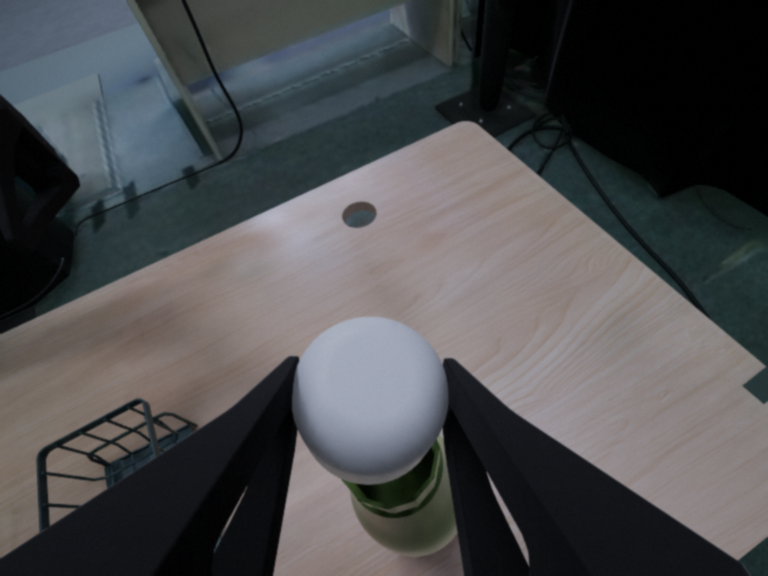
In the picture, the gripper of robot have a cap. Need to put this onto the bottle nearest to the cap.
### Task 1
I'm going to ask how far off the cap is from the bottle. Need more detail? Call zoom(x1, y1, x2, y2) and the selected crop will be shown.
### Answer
zoom(220, 316, 480, 576)
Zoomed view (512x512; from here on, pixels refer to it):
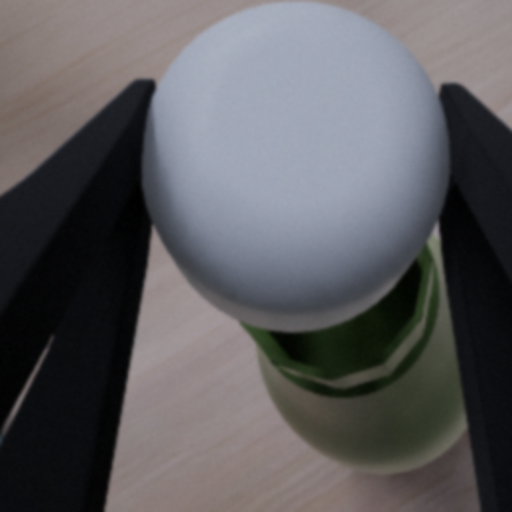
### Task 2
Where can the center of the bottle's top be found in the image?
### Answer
(328, 263)
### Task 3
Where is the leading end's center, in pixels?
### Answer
(294, 183)
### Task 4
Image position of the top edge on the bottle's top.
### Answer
(328, 162)
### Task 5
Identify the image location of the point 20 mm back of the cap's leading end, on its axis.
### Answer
(298, 144)
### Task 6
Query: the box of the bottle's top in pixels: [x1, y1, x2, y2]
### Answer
[227, 162, 429, 379]
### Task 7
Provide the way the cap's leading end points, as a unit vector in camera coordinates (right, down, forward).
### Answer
[-0.06, 0.52, 0.85]
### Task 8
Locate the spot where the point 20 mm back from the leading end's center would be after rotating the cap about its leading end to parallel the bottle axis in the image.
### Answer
(273, 143)
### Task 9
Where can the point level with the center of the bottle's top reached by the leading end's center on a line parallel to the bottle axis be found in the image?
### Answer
(314, 222)
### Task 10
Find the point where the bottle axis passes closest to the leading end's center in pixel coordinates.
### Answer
(310, 230)
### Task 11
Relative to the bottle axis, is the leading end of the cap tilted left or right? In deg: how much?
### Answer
Left, 10°
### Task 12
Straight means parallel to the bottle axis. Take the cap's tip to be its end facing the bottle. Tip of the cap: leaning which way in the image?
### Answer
Left
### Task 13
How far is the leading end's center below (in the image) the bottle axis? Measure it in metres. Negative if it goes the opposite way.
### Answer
-0.0074
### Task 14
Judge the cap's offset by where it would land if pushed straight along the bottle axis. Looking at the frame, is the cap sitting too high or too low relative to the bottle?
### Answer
Too high
